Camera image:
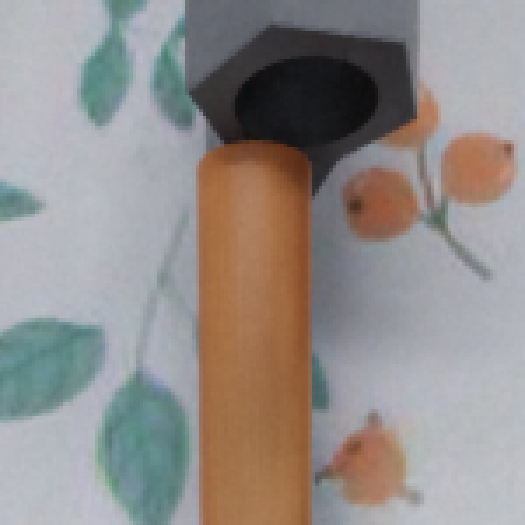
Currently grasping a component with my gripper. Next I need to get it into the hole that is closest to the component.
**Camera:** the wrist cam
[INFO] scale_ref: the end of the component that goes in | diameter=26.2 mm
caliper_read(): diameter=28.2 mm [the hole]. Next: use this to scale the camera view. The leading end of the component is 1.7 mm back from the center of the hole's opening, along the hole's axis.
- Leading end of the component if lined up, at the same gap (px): (305, 115)
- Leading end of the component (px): (253, 165)
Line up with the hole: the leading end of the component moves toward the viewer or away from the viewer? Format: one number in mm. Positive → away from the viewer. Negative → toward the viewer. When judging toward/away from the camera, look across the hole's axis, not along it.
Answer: -18.1
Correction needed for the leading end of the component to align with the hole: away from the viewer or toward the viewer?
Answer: Toward
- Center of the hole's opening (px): (305, 106)
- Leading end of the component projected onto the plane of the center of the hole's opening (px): (253, 157)
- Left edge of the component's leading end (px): (195, 166)
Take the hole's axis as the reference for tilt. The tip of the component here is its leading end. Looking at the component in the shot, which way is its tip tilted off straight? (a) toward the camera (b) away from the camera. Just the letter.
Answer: a
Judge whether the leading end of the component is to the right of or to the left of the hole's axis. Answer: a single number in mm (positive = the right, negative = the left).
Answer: -10.5
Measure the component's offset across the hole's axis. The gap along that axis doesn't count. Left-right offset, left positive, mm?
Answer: 10.5 mm
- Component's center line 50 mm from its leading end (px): (254, 395)
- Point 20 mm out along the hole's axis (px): (304, 211)
